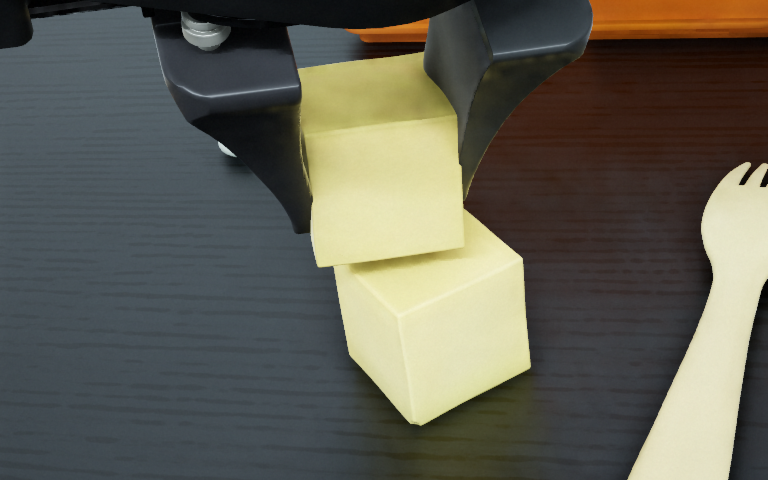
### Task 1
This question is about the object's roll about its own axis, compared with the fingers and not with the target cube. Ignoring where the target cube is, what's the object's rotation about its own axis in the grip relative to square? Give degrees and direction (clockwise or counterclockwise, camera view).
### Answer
2.5° clockwise
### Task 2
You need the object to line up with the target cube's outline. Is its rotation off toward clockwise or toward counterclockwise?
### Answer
It's off toward clockwise.
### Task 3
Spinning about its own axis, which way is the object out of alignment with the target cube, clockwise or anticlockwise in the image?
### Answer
It's out clockwise.
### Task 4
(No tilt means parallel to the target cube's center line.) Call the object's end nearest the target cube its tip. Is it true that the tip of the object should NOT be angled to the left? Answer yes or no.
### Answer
yes
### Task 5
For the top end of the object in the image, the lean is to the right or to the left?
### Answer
right
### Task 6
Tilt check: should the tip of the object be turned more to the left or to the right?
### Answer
right
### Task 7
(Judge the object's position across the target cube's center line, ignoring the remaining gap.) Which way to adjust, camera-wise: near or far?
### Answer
Near.
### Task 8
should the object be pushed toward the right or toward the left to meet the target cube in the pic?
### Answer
toward the right
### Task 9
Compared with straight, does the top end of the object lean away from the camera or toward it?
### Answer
away
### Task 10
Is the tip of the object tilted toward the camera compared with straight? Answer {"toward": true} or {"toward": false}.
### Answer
{"toward": true}
